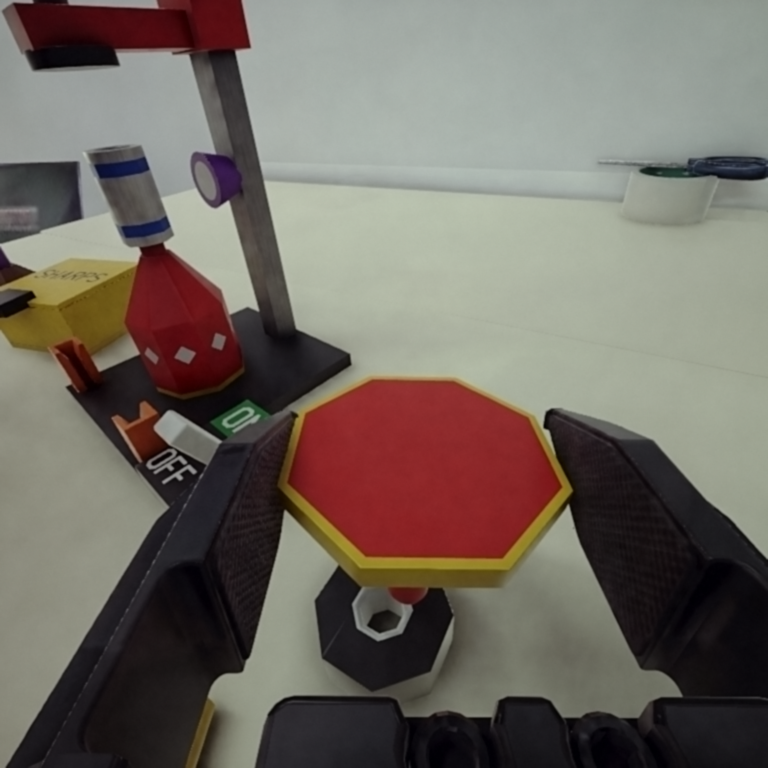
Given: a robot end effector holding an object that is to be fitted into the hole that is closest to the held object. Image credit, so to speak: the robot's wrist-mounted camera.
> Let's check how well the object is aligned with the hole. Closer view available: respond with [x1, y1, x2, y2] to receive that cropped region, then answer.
[290, 480, 490, 680]
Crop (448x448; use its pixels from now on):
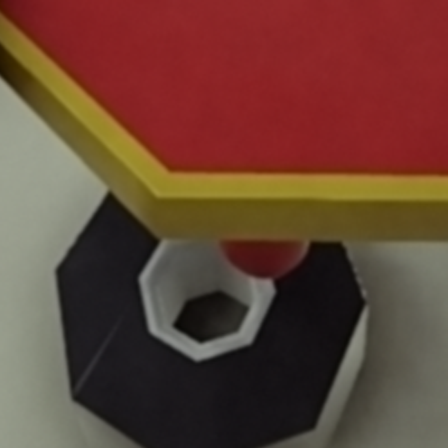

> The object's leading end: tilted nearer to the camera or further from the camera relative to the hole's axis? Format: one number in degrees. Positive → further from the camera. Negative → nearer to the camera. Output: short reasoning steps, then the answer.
Leading end at (261, 242)
30 mm back along its center line: (275, 103)
If it were straight, that would be at (253, 118)
The difference has a component of 12.7 px further from the camera
At about 7.34 px/mm, that's 12.7 / 7.34 = 1.7 mm
Its upper end leans asin(1.7 / 30) = 3° that way, so its leading end points nearer to the camera
Answer: -3

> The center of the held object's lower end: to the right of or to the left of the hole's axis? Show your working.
Leading end at (261, 242), hole at (206, 284)
Gap along the axis ≈ 14.0 mm
Pushed straight in, it lands at (264, 288)
Its miss has a component of 57.1 px to the right
Scale that way ≈ 6.69 px/mm
Offset = 57.1 / 6.69 = 8.5 mm
Answer: Right

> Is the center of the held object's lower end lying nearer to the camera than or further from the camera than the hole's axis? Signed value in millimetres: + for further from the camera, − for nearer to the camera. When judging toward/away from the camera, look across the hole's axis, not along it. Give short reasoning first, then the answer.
Leading end at (261, 242), hole at (206, 284)
Gap along the axis ≈ 14.0 mm
Pushed straight in, it lands at (264, 288)
Its miss has a component of 10.7 px nearer to the camera
Scale that way ≈ 6.94 px/mm
Offset = 10.7 / 6.94 = 1.5 mm
Answer: -1.5
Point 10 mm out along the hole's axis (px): (202, 252)
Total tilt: 6°
